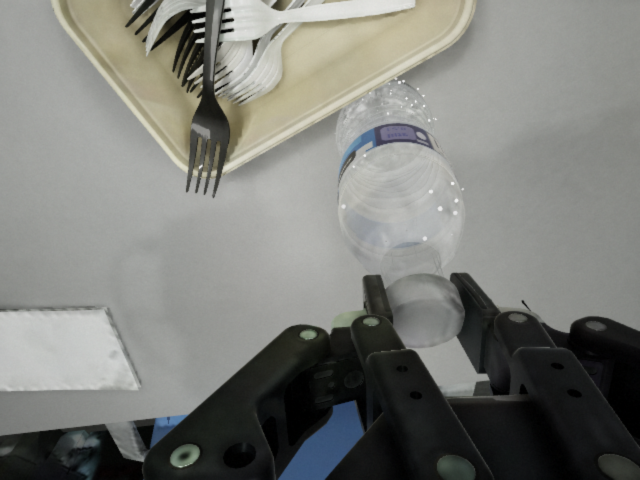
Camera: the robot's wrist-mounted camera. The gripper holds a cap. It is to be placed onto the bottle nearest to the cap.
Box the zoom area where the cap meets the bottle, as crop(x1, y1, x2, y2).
crop(350, 230, 490, 370)
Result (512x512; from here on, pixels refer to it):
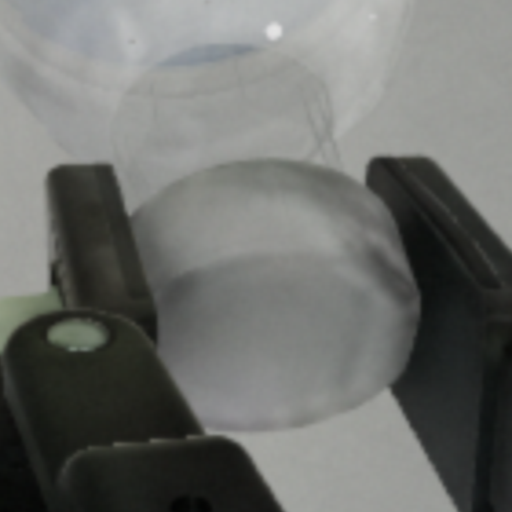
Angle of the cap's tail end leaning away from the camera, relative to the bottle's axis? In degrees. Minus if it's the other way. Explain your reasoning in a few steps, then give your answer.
Leading end at (249, 255)
10 mm back along its center line: (267, 332)
If it were straight, that would be at (263, 323)
The difference has a component of 9.6 px further from the camera
At about 7.4 px/mm, that's 9.6 / 7.4 = 1.3 mm
Its tail end leans asin(1.3 / 10) = 7° that way, so its leading end points nearer to the camera
Answer: 7
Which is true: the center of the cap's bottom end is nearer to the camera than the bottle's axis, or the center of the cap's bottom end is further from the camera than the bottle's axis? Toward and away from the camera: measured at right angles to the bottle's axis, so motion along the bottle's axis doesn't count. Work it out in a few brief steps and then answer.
Leading end at (249, 255), bottle at (232, 184)
Gap along the axis ≈ 9.1 mm
Pushed straight on, it lands at (238, 198)
Its miss has a component of 14.5 px further from the camera
Scale that way ≈ 7.17 px/mm
Offset = 14.5 / 7.17 = 2.0 mm
Answer: Further
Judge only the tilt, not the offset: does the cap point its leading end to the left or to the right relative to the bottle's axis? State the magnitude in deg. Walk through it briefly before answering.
Leading end at (249, 255)
10 mm back along its center line: (267, 332)
If it were straight, that would be at (263, 323)
The difference has a component of 2.3 px to the right
At about 10.41 px/mm, that's 2.3 / 10.41 = 0.2 mm
Its tail end leans asin(0.2 / 10) = 1° that way, so its leading end points to the left
Answer: 1 deg left
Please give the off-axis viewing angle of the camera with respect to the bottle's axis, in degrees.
40
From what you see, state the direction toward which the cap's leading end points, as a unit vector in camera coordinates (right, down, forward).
[0.00, -0.65, 0.76]
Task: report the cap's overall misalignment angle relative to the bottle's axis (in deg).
8
